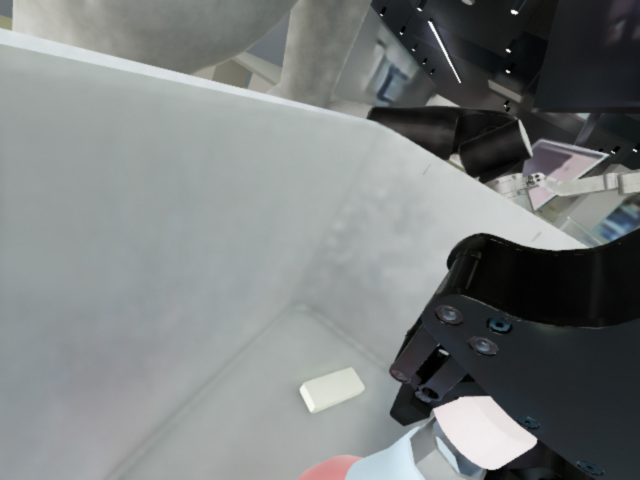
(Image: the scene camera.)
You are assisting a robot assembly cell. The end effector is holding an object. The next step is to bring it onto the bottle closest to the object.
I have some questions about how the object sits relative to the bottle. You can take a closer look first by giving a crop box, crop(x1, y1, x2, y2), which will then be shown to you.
crop(380, 310, 550, 480)
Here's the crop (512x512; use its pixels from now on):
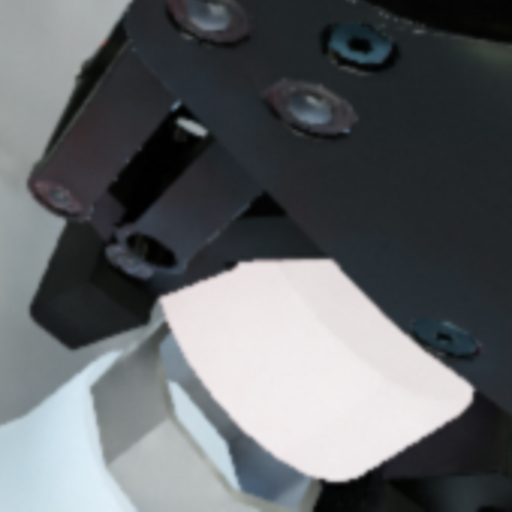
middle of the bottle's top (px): (235, 406)
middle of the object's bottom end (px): (261, 337)
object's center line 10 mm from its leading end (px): (318, 293)
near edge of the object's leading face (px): (201, 381)
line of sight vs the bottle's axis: 53.8 degrees
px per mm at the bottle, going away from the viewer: 4.8
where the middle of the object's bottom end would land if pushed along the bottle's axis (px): (213, 375)
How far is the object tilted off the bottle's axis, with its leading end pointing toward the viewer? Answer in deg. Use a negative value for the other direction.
0.2
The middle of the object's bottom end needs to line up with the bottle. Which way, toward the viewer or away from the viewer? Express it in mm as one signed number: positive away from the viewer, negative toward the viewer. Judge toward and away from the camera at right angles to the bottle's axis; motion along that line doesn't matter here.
0
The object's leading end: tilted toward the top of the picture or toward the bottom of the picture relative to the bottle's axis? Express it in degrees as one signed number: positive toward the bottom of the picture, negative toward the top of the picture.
-0.3
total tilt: 0.3 degrees
